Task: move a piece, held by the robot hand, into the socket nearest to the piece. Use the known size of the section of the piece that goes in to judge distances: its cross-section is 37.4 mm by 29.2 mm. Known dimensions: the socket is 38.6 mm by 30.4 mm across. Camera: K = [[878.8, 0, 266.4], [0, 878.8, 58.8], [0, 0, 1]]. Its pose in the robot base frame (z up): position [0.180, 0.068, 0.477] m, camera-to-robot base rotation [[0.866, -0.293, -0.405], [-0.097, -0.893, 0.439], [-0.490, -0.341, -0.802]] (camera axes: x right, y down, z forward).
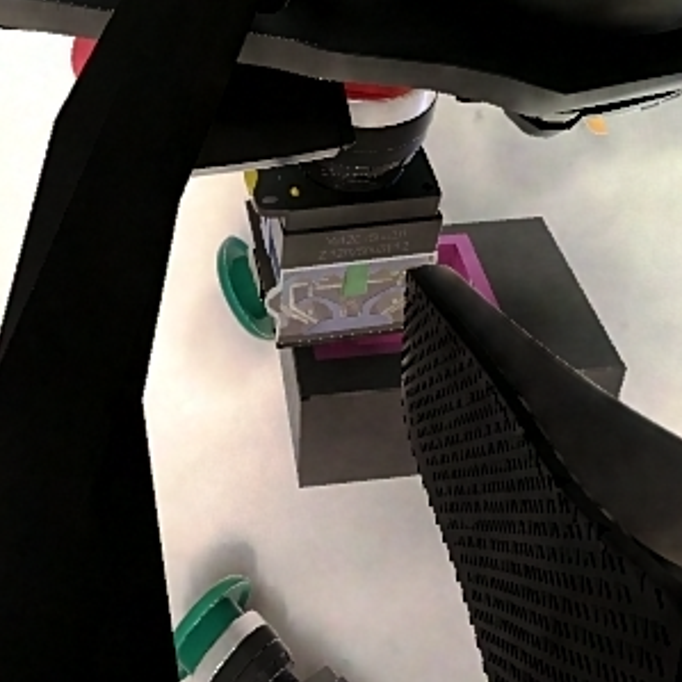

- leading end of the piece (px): [333, 286]
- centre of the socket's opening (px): [397, 291]
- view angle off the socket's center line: 45°
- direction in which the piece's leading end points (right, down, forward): [-0.04, 0.81, 0.59]
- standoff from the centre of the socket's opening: 15.0 mm
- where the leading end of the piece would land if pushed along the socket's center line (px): [331, 332]
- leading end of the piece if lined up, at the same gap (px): [401, 246]
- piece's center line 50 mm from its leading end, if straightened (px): [340, 102]

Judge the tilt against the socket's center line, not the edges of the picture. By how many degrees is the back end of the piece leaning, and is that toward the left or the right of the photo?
4°, toward the right.

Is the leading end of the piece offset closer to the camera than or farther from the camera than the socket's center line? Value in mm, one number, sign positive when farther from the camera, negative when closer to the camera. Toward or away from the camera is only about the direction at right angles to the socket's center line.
-14.9

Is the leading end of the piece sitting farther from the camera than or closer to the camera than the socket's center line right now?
closer

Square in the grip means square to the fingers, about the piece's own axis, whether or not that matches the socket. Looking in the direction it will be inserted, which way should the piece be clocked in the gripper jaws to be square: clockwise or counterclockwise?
Counterclockwise

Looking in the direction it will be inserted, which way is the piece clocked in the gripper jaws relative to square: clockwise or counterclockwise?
Clockwise

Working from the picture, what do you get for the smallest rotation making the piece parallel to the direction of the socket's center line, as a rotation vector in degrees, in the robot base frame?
[-4, -2, 4]

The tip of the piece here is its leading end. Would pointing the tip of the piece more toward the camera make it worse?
No

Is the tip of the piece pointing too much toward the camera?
No

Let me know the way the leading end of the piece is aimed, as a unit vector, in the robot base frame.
[-0.51, -0.46, -0.73]

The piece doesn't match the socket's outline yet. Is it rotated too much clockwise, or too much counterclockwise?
It's rotated too much counterclockwise.

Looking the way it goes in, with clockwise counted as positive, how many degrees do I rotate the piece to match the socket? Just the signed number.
+4

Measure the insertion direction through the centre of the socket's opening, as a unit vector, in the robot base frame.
[-0.45, -0.54, -0.71]
